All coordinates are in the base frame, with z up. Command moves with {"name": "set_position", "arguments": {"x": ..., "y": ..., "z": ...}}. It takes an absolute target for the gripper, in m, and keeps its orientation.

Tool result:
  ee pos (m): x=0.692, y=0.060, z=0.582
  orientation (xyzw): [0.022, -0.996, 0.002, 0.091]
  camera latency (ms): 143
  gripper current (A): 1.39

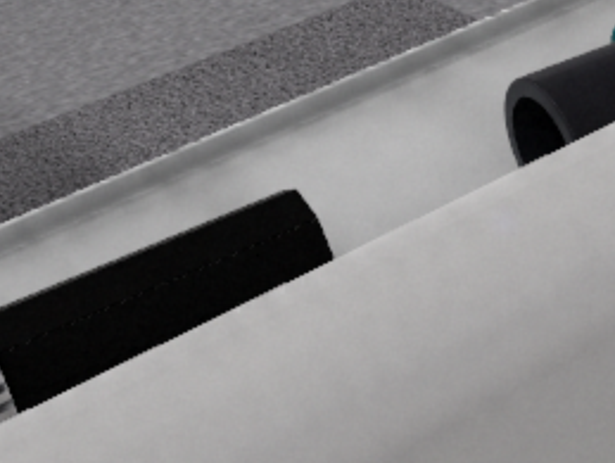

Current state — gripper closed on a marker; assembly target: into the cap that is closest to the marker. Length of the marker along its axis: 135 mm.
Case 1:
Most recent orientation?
[0.022, -0.996, 0.002, 0.091]
